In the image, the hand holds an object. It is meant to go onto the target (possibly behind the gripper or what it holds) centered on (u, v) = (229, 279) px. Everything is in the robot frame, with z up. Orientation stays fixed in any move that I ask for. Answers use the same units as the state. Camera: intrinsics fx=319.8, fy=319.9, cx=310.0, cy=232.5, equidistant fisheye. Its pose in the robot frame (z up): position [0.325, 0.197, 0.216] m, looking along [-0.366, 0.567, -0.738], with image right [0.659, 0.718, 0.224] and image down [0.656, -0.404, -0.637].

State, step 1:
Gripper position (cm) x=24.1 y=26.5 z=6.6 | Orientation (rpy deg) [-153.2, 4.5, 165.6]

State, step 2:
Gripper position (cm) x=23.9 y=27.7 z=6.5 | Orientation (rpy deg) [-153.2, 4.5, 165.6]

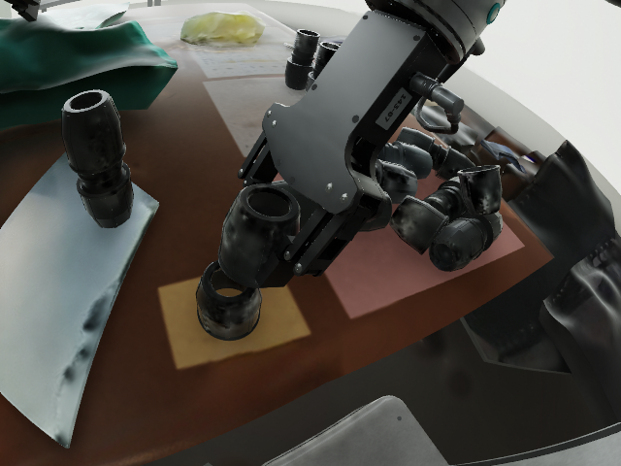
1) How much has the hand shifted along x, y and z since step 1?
x=-0.2 y=1.2 z=-0.1
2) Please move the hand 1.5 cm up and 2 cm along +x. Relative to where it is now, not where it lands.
x=2.0 y=0.0 z=1.5
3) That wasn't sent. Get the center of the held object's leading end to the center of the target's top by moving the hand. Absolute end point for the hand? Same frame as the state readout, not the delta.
x=24.0 y=25.7 z=5.9
